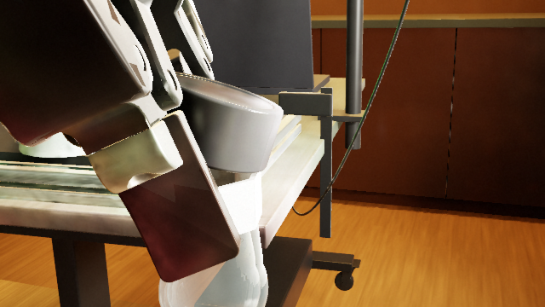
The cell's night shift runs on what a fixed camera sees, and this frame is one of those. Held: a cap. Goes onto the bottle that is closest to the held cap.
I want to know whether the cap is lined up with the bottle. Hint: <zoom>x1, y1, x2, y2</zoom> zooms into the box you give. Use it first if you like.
<zoom>80, 70, 270, 260</zoom>
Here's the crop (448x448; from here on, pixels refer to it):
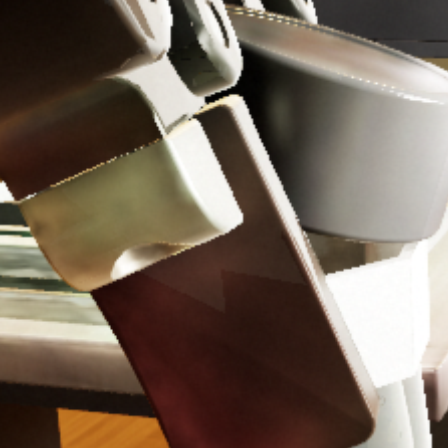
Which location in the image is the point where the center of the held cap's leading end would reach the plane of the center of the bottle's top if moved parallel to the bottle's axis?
(294, 233)
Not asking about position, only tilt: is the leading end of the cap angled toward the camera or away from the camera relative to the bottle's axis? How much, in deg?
0°
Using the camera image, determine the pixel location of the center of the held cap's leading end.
(292, 188)
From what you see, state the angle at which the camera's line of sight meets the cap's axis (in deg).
76
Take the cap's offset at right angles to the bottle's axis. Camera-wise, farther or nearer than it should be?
Farther
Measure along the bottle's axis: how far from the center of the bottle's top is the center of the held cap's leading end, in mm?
5.4 mm
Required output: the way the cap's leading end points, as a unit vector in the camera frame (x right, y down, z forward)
[-0.29, 0.93, 0.21]
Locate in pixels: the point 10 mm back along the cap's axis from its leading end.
(315, 107)
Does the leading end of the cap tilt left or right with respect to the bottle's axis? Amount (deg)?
18° left
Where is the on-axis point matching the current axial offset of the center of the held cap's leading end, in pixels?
(294, 194)
